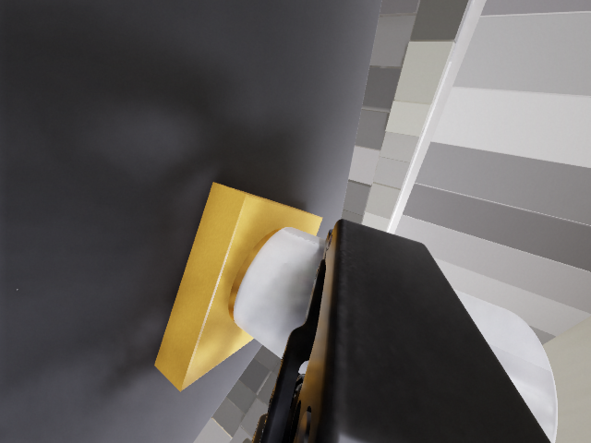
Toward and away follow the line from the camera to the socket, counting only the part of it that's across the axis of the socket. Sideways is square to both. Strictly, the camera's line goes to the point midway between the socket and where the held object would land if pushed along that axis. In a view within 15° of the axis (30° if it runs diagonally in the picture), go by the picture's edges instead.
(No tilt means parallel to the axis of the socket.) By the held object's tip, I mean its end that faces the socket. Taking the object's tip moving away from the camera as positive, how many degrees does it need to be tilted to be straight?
7.4°

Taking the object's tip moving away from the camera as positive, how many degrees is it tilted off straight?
-7.4°

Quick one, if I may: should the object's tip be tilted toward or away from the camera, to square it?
Away

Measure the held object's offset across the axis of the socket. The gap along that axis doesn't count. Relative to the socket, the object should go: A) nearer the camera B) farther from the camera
B

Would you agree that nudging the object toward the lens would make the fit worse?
Yes

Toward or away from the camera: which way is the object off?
Toward the camera
